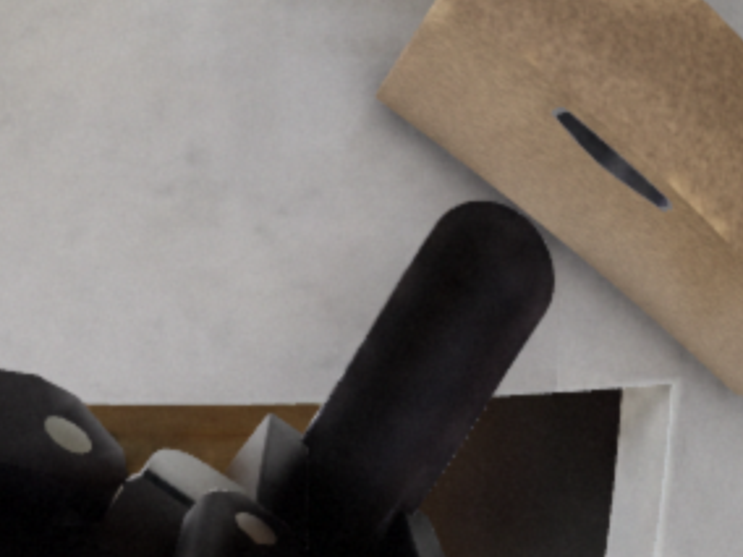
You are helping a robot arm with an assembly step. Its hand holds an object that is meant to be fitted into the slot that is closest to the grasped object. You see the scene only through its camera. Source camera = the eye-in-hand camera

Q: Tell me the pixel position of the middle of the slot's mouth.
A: (611, 162)
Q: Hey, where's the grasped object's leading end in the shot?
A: (521, 218)
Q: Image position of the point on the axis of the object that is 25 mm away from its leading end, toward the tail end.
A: (451, 333)
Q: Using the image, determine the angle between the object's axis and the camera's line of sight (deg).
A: 62
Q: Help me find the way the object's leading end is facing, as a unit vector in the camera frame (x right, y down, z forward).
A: [0.55, -0.80, 0.24]
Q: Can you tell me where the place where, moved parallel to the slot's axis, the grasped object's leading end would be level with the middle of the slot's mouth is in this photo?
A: (579, 128)
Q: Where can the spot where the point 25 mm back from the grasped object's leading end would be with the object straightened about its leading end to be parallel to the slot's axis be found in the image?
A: (443, 334)
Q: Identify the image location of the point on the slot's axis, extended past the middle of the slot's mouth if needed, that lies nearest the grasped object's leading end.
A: (557, 250)
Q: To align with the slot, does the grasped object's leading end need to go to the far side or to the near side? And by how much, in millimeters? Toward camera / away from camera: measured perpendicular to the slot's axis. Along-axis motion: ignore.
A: 5 mm to the far side
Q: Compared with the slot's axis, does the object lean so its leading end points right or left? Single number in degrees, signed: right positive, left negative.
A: -3
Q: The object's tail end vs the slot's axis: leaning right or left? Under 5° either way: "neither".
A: neither
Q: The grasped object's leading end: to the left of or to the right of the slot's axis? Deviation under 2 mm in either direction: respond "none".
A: left
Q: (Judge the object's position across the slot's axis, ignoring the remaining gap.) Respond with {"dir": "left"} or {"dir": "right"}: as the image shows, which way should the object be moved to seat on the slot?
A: {"dir": "right"}
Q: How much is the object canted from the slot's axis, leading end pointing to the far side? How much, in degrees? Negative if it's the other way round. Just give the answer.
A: 12
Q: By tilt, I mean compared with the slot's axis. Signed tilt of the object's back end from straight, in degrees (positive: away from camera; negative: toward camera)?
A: -12°
